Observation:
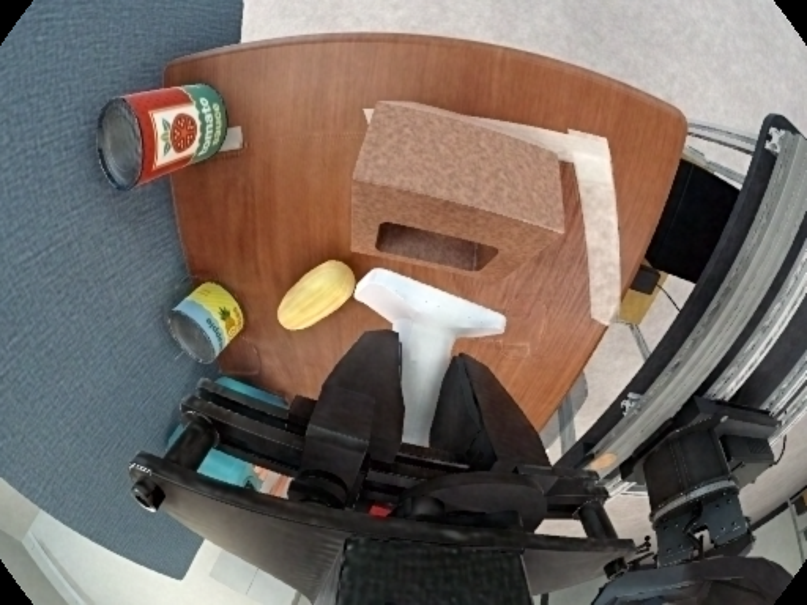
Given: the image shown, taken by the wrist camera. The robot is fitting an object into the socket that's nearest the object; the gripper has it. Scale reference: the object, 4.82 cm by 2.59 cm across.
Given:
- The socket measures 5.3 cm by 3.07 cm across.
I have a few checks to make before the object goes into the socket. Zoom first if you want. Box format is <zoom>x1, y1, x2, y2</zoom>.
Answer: <zoom>160, 0, 660, 500</zoom>
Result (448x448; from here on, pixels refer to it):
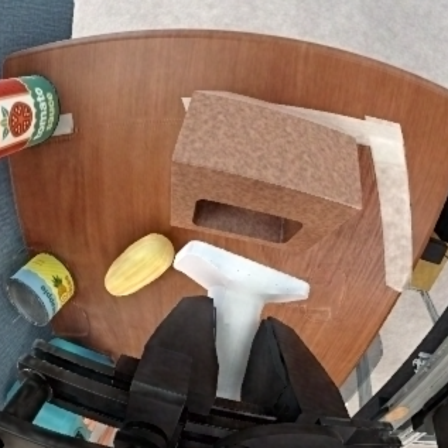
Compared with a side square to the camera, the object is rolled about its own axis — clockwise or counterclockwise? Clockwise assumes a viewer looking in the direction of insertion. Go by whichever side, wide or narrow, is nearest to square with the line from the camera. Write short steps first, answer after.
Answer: Across its leading end, its midline runs from [182, 247] to [294, 289]
Square to the camera, that would run from [181, 254] to [305, 284]
So it's rolled about 22° clockwise
Answer: clockwise
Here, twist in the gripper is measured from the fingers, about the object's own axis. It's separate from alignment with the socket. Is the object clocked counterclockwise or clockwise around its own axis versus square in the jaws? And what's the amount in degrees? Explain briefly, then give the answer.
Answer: Across its leading end, its midline runs from [182, 247] to [294, 289]
Square in the fingers, that would run from [180, 250] to [301, 287]
So it's rolled about 12° clockwise
Answer: clockwise, 12°
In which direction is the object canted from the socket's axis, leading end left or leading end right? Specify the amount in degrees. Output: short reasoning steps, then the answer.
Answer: Leading end at [243, 269]
30 mm back along its center line: [223, 348]
If it were straight, that would be at [230, 350]
The difference has a component of 7.7 px left
At about 2.84 px/mm, that's 7.7 / 2.84 = 2.7 mm
Its tail end leans asin(2.7 / 30) = 5° that way, so its leading end points right
Answer: right, 5°
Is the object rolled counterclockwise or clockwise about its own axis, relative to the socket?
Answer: clockwise
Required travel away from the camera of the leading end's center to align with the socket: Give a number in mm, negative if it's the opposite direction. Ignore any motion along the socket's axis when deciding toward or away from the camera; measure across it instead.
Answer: 28.7
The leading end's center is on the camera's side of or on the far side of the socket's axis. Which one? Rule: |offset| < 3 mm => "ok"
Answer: camera's side
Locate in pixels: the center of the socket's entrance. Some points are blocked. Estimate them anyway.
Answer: [245, 223]
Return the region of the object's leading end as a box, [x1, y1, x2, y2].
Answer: [174, 236, 315, 292]
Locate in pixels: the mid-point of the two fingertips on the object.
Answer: [228, 332]
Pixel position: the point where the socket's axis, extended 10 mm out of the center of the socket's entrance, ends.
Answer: [243, 241]
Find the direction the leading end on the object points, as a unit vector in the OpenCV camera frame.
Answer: [0.25, -0.93, 0.27]
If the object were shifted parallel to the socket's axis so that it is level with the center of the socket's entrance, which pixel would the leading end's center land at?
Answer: [253, 194]
